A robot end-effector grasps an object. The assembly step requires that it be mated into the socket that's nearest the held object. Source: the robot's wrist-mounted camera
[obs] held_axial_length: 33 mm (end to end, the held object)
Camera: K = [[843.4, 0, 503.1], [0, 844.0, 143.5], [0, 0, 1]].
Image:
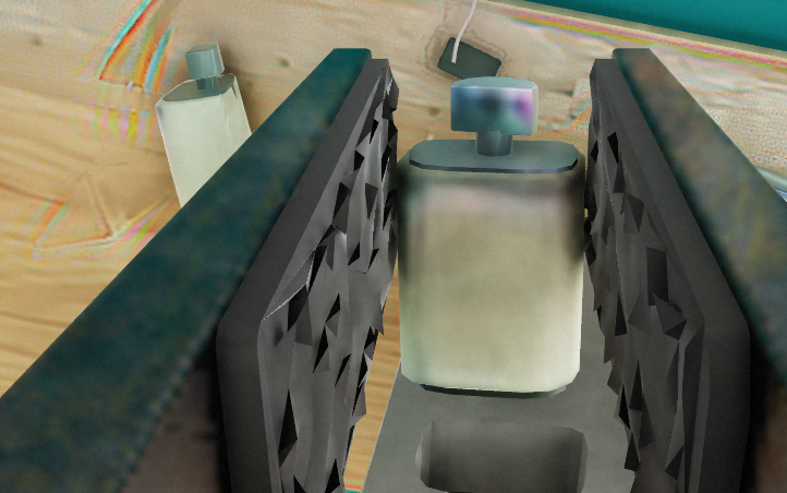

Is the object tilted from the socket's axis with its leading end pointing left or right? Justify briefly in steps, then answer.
Leading end at [491, 373]
30 mm back along its center line: [493, 117]
If it were straight, that would be at [510, 124]
The difference has a component of 18.0 px left
At about 9.64 px/mm, that's 18.0 / 9.64 = 1.9 mm
Its tail end leans asin(1.9 / 30) = 4° that way, so its leading end points right
Answer: Right
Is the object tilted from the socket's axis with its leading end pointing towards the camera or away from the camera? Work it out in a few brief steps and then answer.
Leading end at [491, 373]
30 mm back along its center line: [493, 117]
If it were straight, that would be at [510, 124]
The difference has a component of 6.7 px away from the camera
At about 2.97 px/mm, that's 6.7 / 2.97 = 2.3 mm
Its tail end leans asin(2.3 / 30) = 4° that way, so its leading end points towards the camera
Answer: Towards
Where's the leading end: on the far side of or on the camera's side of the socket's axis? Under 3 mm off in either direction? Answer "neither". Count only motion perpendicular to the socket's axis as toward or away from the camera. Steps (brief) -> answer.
Leading end at [491, 373], socket at [503, 458]
Gap along the axis ≈ 15.0 mm
Pushed straight in, it lands at [483, 479]
Its miss has a component of 23.4 px towards the camera
Scale that way ≈ 5.68 px/mm
Offset = 23.4 / 5.68 = 4.1 mm
Answer: Camera's side
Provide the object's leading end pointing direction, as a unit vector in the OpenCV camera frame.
[-0.01, 0.97, 0.26]
